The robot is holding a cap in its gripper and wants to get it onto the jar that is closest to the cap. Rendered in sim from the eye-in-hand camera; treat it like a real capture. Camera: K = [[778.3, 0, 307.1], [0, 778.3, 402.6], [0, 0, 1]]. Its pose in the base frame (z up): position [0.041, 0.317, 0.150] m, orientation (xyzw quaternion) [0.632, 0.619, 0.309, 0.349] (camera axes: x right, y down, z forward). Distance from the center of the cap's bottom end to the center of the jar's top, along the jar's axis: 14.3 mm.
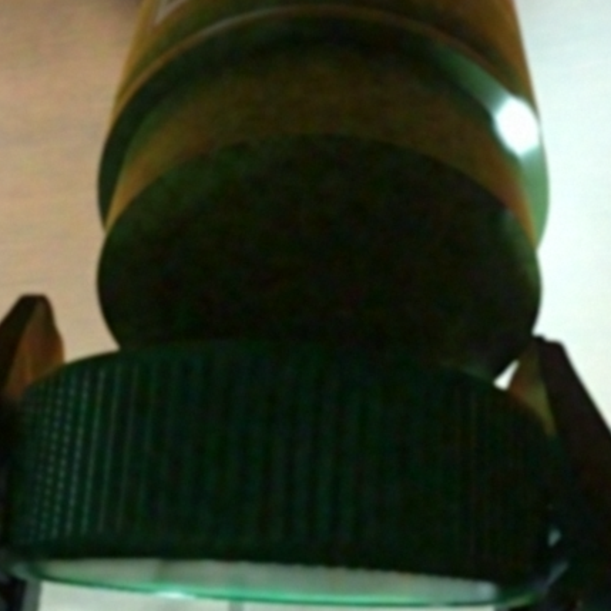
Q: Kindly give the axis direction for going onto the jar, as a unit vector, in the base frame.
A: [0.00, 0.00, -1.00]
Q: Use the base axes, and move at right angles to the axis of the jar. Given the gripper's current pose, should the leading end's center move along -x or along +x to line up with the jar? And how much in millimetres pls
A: 7 mm -x
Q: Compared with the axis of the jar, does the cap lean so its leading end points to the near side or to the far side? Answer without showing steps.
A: near side
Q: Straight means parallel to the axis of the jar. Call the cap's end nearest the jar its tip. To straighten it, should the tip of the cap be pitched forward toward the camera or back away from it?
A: The tip should be pitched back away from the camera.
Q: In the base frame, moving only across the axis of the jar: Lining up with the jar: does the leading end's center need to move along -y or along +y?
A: +y
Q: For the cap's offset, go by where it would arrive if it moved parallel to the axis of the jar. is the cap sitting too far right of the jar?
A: no
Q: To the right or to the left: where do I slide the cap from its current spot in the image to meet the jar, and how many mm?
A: To the right, 4 mm
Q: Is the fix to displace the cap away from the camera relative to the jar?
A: No
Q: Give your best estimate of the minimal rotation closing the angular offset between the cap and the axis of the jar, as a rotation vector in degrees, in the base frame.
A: [-1, -17, 0]
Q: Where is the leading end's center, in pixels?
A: x=284, y=435
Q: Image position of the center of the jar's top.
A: x=318, y=321
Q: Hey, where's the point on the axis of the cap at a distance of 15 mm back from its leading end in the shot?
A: x=277, y=549
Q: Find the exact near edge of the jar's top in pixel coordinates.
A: x=333, y=133
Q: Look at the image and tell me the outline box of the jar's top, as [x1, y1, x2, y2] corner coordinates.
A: [95, 136, 545, 438]
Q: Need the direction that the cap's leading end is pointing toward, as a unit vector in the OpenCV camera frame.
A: [0.05, -0.95, 0.30]
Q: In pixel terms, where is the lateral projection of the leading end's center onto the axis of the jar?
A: x=314, y=408
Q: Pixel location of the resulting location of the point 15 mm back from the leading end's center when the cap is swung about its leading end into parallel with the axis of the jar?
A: x=277, y=539
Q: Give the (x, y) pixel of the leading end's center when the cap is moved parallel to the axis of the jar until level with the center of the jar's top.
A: x=290, y=351
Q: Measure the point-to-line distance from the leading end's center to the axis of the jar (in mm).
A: 8
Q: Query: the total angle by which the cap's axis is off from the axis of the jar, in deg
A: 17
